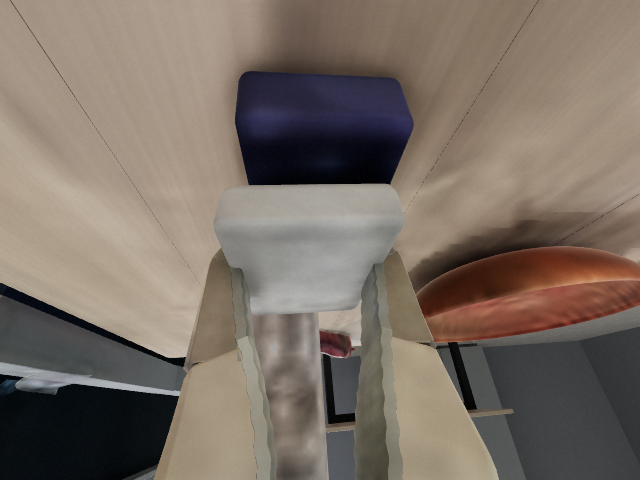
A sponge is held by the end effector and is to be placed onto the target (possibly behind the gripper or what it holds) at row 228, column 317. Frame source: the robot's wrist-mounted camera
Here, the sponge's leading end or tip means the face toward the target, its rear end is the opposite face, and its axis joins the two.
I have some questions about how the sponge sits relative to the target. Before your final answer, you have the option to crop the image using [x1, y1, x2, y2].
[140, 0, 530, 390]
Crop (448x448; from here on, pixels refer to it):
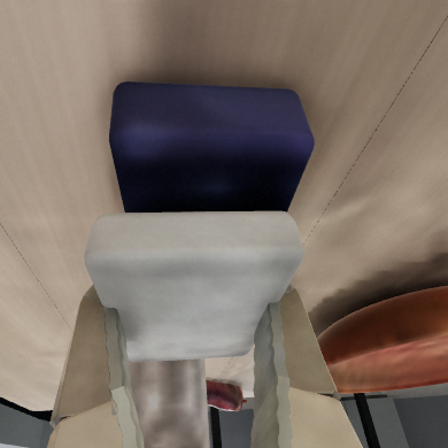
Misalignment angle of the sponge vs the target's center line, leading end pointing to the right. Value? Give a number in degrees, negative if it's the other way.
0
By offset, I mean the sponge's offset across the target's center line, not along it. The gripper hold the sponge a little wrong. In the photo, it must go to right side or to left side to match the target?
Right side
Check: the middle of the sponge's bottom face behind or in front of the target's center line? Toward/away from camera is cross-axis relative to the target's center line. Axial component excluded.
in front
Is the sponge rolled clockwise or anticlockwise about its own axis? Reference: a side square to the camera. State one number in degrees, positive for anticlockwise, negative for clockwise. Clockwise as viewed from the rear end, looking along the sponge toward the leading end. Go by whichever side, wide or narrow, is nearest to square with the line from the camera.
-4
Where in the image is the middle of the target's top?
x=203, y=262
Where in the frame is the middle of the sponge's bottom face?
x=192, y=280
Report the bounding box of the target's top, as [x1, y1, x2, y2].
[107, 135, 320, 321]
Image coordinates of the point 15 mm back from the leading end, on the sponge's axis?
x=194, y=313
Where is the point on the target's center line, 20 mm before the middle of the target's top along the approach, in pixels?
x=207, y=303
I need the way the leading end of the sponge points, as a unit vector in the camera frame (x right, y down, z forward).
[-0.08, -0.86, 0.50]
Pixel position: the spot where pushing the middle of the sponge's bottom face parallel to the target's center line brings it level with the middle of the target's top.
x=190, y=257
